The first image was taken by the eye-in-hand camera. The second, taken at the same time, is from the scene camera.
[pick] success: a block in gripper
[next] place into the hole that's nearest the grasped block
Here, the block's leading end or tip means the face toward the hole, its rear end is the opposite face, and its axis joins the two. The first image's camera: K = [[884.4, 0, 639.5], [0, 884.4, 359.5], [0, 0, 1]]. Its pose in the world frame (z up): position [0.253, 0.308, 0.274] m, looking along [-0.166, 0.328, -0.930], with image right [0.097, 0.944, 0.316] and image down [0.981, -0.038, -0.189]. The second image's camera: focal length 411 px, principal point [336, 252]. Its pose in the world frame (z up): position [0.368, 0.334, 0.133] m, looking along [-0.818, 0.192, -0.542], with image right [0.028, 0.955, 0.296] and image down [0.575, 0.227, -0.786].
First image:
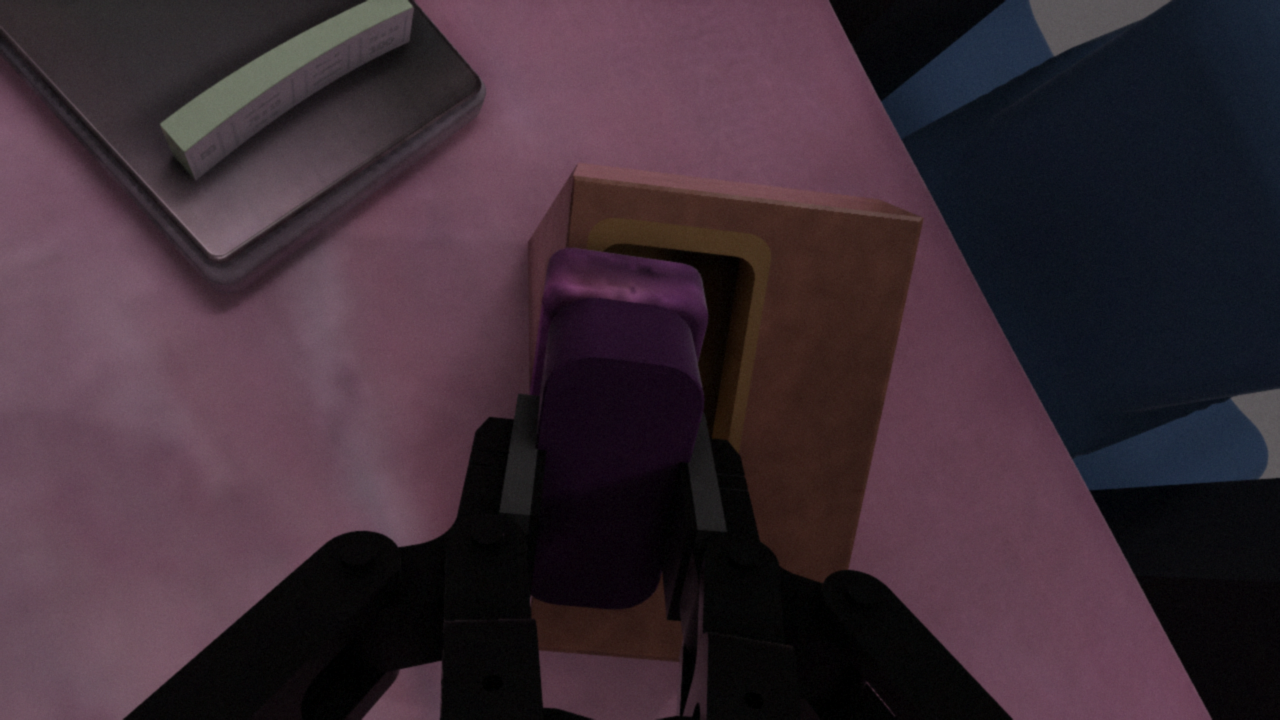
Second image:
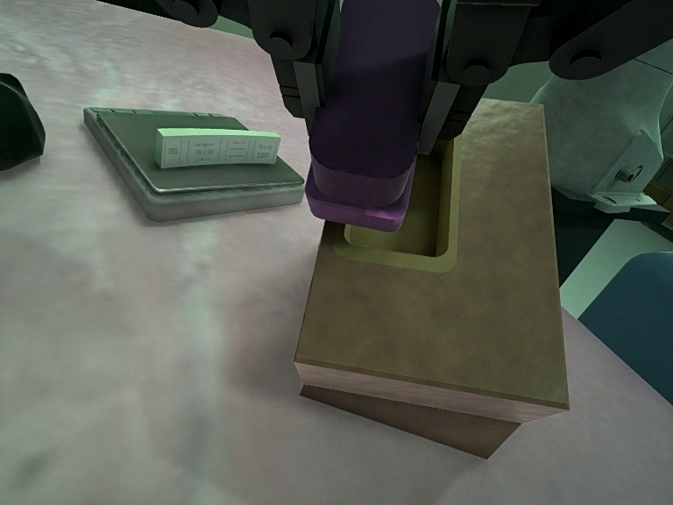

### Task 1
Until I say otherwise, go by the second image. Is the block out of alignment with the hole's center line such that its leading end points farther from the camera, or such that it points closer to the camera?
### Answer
Farther

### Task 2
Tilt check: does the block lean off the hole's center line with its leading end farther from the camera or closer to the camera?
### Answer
Farther

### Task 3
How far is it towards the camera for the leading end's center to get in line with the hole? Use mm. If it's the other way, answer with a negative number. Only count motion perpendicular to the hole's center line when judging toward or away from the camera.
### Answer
3.9

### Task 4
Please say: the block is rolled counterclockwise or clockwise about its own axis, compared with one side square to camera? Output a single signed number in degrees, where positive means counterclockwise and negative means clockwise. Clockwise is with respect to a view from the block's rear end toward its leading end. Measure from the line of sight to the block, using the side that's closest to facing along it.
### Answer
-4

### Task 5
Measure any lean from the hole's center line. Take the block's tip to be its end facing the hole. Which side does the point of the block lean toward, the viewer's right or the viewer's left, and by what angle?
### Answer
The viewer's left, 2°

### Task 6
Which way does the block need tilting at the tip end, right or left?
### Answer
Right

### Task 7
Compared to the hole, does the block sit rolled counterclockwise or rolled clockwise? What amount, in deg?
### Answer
Clockwise, 2 deg
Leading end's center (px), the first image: [605, 379]
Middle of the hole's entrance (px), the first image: [661, 388]
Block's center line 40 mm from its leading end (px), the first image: [608, 495]
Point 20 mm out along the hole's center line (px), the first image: [666, 418]
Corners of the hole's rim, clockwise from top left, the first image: [600, 240], [758, 258], [715, 521], [571, 507]
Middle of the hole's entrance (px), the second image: [403, 174]
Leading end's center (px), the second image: [370, 145]
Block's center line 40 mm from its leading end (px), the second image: [379, 73]
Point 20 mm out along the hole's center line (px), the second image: [411, 136]
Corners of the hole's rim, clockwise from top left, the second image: [368, 107], [455, 116], [447, 259], [341, 243]
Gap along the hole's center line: 9.2 mm
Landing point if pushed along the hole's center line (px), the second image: [369, 162]
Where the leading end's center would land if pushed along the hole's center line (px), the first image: [605, 366]

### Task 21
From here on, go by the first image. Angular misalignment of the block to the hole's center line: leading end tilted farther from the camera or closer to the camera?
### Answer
Closer
